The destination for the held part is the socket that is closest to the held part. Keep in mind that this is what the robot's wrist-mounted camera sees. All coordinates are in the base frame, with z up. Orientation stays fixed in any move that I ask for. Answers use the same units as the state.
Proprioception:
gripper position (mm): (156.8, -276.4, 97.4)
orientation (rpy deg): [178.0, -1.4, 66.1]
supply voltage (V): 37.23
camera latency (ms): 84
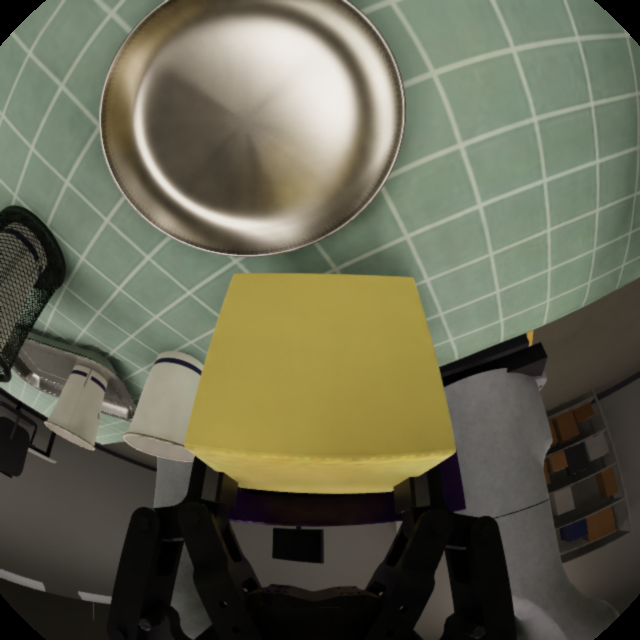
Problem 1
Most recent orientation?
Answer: [178.0, -1.4, 66.1]
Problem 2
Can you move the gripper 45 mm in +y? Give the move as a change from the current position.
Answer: (0.0, 45.0, 0.0)
